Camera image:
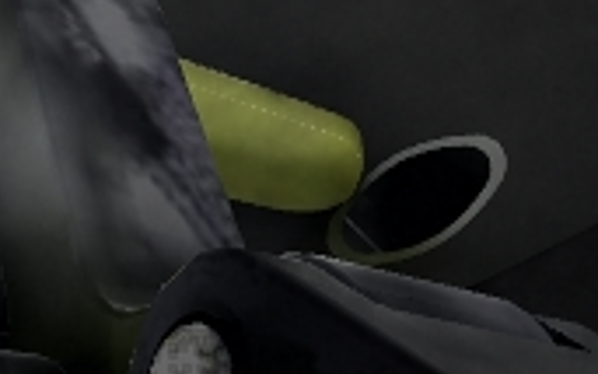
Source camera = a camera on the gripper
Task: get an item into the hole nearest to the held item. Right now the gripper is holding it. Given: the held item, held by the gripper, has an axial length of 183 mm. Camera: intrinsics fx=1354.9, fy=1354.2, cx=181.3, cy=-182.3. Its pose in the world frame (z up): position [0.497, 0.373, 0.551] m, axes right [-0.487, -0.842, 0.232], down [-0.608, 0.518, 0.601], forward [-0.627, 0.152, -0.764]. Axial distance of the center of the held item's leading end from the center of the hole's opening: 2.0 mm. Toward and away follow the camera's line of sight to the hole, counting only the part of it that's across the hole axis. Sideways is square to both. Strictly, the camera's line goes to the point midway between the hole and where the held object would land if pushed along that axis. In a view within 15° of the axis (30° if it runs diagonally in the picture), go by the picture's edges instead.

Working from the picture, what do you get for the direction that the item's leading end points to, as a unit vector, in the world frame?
[-0.92, -0.38, -0.04]
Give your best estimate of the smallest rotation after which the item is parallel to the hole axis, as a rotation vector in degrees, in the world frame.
[0, 2, -22]
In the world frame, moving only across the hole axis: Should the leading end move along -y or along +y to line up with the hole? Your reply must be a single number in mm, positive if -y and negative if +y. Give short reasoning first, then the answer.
Move right ≈ 3.8 mm, along [0.00, -0.96, -0.29]
Move to the far side ≈ -7.1 mm, along [0.00, 0.29, -0.96]
y: 3.8 × -0.96 + -7.1 × 0.29 = -5.7 mm
So: 5.7
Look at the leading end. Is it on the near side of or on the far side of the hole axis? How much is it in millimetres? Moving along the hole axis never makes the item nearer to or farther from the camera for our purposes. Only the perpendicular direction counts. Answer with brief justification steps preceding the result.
Leading end at [338, 171], hole at [414, 199]
Gap along the axis ≈ 2.0 mm
Pushed straight in, it lands at [346, 179]
Its miss has a component of 61.1 px to the far side
Scale that way ≈ 8.55 px/mm
Offset = 61.1 / 8.55 = 7.1 mm
So: 7.1 mm to the far side
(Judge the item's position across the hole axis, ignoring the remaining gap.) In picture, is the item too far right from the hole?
No
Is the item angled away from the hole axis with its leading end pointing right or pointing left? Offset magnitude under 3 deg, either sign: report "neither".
right
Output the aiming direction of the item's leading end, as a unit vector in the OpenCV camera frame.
[0.76, 0.34, 0.55]
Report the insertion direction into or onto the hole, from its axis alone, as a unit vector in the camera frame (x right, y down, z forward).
[0.49, 0.61, 0.63]
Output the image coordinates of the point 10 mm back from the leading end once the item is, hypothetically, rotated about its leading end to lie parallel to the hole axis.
[295, 125]
